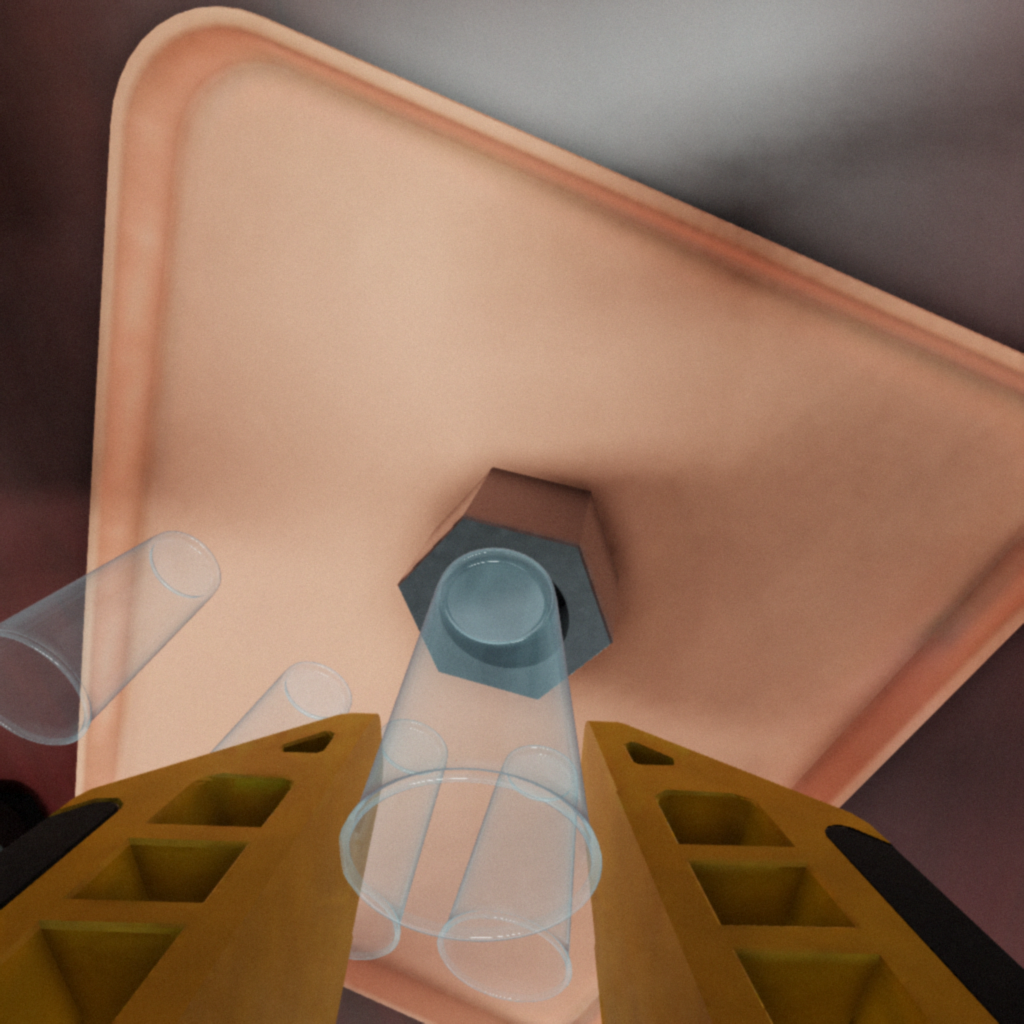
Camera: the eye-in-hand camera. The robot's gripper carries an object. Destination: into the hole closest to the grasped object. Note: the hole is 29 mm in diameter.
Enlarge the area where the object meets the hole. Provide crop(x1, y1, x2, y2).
crop(200, 454, 770, 1024)
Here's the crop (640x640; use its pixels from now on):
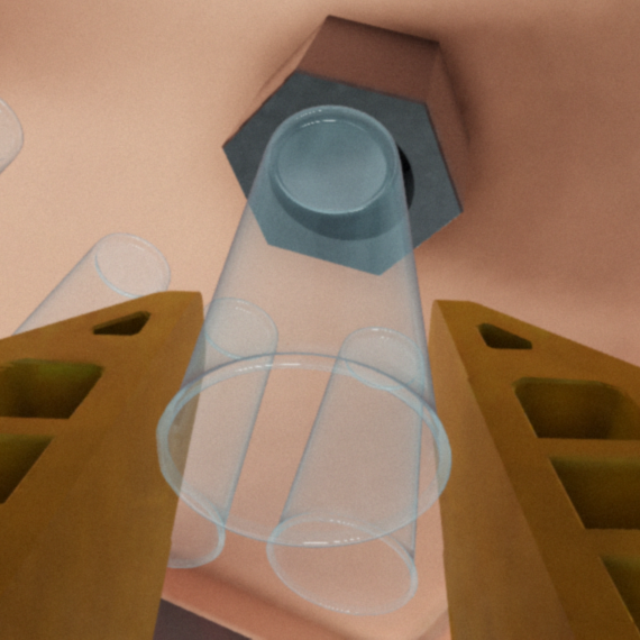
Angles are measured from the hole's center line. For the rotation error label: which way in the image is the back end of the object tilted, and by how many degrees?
Right, 9°
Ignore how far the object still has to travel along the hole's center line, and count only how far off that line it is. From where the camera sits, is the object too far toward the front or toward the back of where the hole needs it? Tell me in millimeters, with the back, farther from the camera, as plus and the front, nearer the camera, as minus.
-11 mm
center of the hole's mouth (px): [339, 180]
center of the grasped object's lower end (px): [332, 162]
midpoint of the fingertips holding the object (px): [312, 325]
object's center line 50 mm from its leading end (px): [306, 423]
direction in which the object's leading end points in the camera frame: [0.04, -0.47, 0.88]
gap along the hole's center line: 10 mm
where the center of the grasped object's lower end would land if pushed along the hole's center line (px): [344, 131]
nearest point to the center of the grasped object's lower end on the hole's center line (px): [327, 213]
